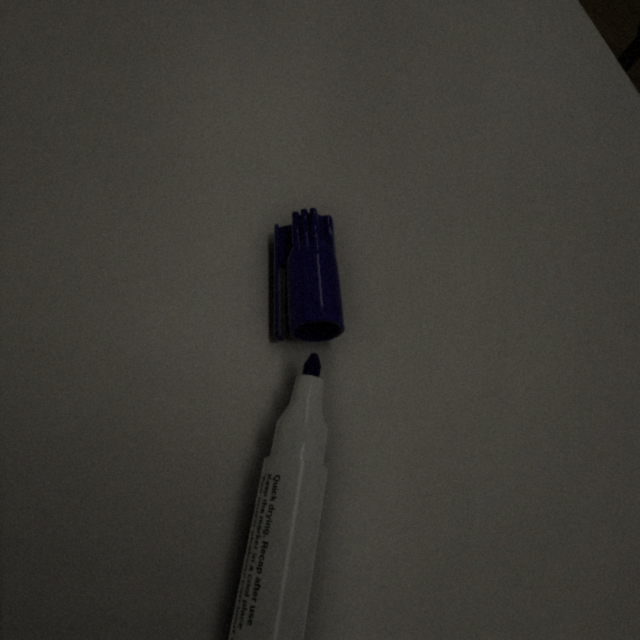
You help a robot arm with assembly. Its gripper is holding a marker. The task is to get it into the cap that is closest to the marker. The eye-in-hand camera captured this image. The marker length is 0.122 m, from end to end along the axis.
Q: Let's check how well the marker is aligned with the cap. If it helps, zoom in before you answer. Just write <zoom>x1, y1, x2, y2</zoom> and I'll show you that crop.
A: <zoom>200, 280, 400, 480</zoom>
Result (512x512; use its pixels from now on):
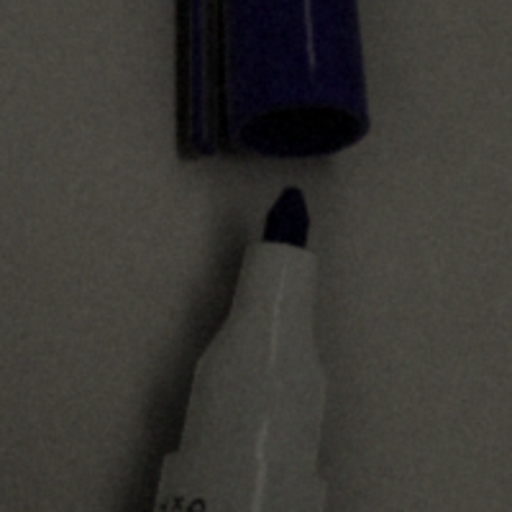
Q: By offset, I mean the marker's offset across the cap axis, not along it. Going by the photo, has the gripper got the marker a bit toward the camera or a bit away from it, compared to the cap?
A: A bit toward the camera, 5.7 mm.
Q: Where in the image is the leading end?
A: [293, 186]
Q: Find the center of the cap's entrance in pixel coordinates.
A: [300, 132]
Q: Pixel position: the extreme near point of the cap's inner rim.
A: [298, 106]
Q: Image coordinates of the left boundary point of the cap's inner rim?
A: [239, 136]
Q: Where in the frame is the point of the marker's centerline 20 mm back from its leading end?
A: [260, 379]
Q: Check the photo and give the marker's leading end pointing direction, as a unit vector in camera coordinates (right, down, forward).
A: [0.15, -0.88, 0.45]
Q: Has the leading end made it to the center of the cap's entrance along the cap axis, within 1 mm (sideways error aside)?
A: no
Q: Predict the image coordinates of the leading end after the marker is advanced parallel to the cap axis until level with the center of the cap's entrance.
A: [288, 110]
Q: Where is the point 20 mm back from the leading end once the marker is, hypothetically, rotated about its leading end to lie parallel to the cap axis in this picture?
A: [306, 382]
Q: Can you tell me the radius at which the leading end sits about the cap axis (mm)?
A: 5.8
